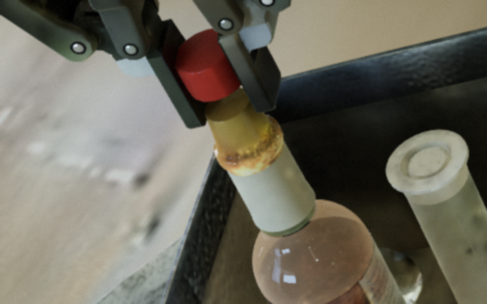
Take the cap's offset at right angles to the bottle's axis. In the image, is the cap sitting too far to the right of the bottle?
Yes
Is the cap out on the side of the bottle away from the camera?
Yes
